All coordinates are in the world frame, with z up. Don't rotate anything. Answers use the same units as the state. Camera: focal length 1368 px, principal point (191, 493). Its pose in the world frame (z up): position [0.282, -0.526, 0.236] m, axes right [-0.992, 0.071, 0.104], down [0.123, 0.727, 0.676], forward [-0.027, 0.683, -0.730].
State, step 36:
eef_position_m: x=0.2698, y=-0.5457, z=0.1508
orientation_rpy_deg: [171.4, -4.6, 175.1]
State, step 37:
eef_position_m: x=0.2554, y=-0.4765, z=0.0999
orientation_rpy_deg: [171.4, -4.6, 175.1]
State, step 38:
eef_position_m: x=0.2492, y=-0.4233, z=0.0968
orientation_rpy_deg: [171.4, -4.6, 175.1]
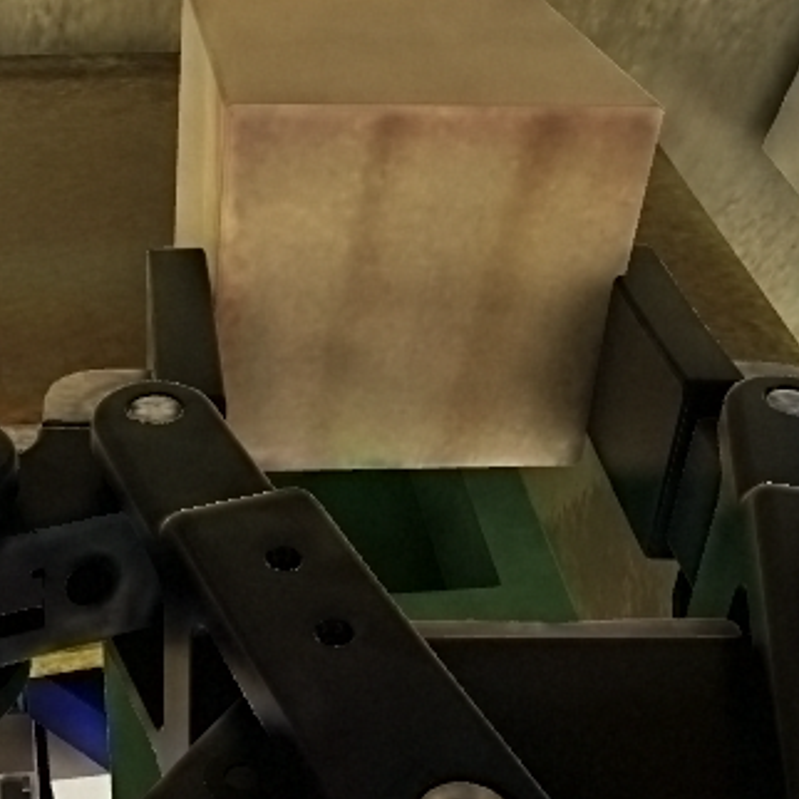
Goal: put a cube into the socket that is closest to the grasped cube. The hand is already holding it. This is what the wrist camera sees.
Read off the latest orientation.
[171.4, -4.6, 175.1]
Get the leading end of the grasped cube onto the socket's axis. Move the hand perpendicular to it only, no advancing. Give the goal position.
x=0.2518, y=-0.4235, z=0.0850
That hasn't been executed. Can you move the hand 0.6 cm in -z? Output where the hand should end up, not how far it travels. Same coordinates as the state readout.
x=0.2492, y=-0.4233, z=0.0908
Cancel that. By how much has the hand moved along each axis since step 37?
x=-0.0062, y=0.0532, z=-0.0031
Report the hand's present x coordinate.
0.2492 m
